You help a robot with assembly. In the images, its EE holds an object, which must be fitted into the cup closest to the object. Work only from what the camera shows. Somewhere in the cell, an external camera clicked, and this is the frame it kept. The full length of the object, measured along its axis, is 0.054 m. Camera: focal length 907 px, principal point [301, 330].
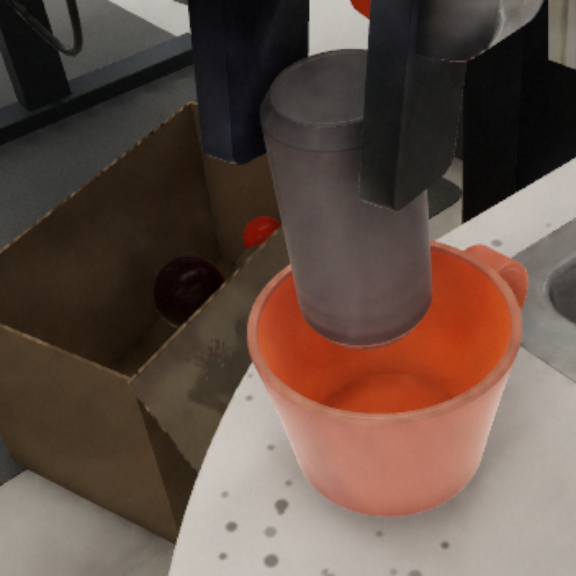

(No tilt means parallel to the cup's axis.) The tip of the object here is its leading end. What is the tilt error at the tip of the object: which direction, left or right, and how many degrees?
Right, 2.7°

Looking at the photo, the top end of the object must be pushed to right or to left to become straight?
right

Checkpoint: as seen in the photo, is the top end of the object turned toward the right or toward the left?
left

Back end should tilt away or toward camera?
away

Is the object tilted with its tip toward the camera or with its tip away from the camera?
It's tilted 4.1° with its tip away from the camera.

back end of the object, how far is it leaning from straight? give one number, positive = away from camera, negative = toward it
-4.1°

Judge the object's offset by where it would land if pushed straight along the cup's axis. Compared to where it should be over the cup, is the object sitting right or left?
left
